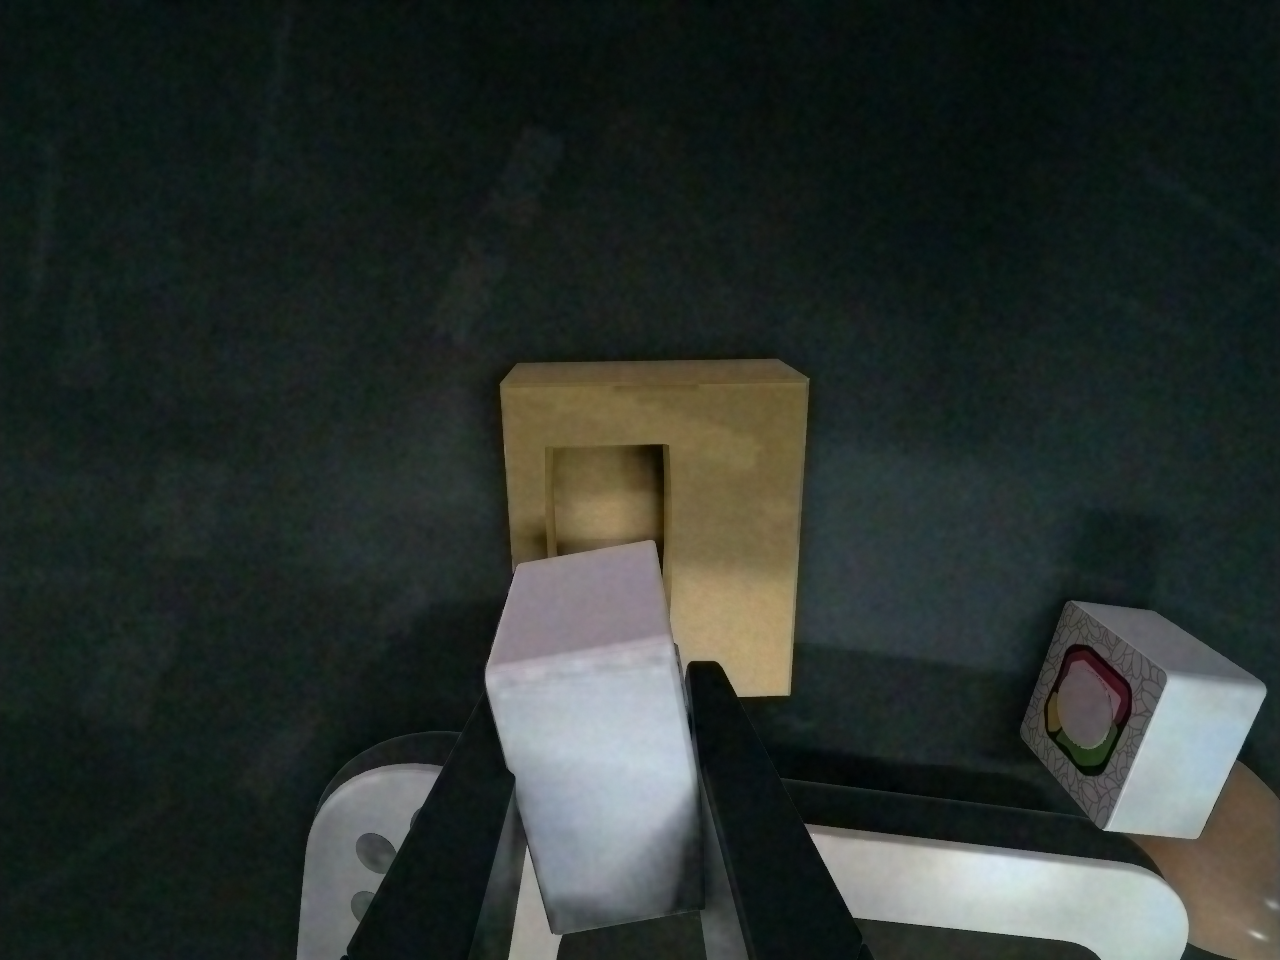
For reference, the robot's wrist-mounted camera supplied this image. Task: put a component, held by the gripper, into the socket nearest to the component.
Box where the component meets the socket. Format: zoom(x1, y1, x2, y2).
zoom(330, 370, 860, 900)
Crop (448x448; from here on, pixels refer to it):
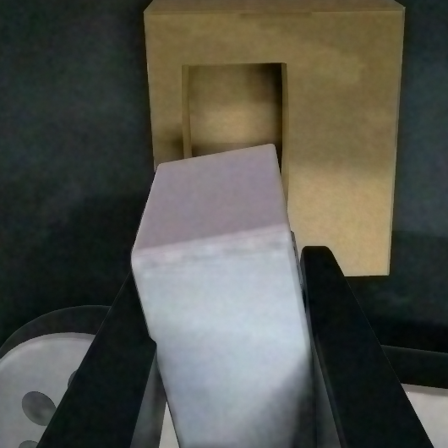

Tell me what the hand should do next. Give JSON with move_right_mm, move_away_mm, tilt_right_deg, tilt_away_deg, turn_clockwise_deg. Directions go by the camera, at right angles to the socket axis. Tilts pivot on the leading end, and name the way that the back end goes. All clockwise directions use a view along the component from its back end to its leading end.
{"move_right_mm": 0.2, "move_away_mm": -9.0, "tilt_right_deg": 0, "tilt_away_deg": 1, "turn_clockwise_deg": 9}

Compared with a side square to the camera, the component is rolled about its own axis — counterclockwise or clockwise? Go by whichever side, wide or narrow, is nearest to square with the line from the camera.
Counterclockwise

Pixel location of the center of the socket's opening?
[236, 149]

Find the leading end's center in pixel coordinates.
[235, 243]

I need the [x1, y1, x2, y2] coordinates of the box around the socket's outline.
[179, 62, 289, 230]

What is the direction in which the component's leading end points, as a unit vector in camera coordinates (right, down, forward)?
[-0.05, -0.28, 0.96]

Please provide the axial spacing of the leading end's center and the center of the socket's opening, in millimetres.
21.2 mm

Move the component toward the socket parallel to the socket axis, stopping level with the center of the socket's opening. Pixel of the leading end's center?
[235, 189]

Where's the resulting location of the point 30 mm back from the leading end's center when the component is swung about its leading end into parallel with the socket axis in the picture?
[235, 365]
